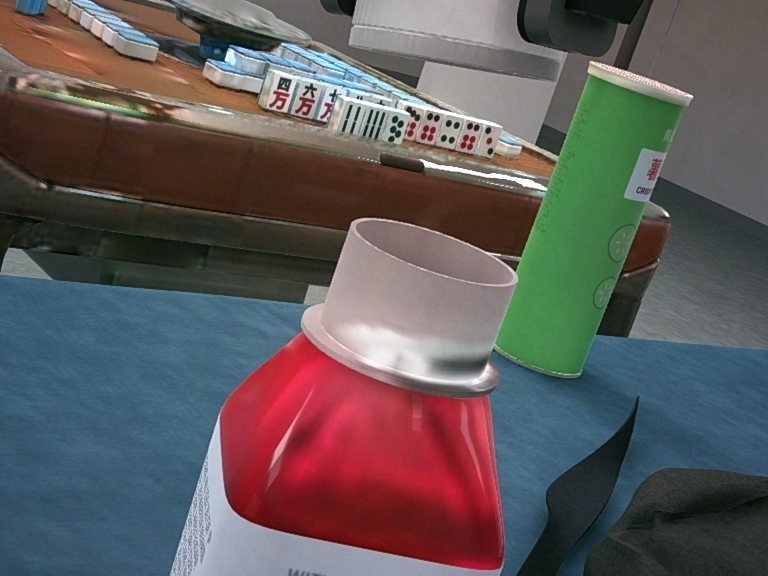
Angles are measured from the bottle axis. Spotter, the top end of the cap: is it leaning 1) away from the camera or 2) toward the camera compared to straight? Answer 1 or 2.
1
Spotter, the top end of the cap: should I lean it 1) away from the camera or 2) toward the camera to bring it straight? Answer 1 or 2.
2
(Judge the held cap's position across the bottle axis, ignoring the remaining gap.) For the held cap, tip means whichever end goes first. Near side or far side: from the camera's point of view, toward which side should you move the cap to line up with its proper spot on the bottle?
Near side
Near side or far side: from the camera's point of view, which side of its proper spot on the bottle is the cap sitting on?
Far side
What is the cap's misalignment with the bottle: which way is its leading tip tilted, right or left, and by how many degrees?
Right, 8.6 degrees
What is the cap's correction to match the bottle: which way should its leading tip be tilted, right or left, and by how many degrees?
Left, 8.6 degrees
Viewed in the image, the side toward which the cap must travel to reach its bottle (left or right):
Right
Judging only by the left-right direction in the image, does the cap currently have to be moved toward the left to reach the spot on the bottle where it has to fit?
No
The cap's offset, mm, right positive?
-8.4 mm
